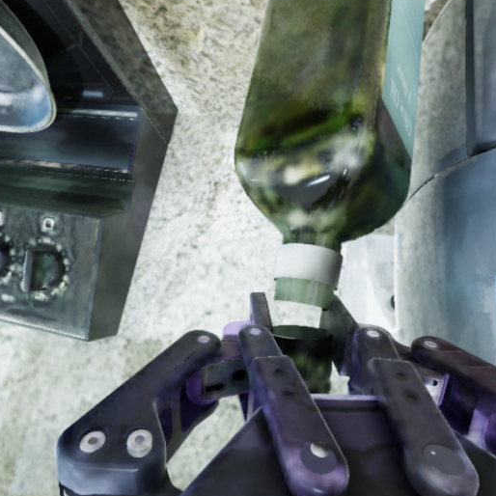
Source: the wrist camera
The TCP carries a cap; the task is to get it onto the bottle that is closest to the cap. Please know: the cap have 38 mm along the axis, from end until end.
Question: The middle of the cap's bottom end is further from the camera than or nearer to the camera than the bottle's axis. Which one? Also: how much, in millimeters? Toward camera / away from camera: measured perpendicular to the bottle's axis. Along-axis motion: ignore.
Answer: Unclear from this view: somewhere between 14.0 mm nearer and 7.0 mm further. I'd look again from closer, or from another side.

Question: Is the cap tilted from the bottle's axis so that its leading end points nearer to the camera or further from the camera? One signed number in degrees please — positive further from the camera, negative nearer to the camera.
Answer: -12.9

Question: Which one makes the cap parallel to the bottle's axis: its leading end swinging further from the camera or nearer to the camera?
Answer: further

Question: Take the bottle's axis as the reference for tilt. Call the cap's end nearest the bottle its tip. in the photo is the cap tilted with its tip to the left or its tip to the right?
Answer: left

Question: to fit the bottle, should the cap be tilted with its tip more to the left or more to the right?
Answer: right
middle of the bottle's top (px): (301, 306)
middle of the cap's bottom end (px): (297, 331)
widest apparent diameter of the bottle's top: 59 px
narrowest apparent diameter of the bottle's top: 6 px
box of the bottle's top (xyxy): [273, 300, 331, 312]
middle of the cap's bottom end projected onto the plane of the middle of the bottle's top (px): (301, 305)
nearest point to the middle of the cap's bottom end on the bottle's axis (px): (297, 331)
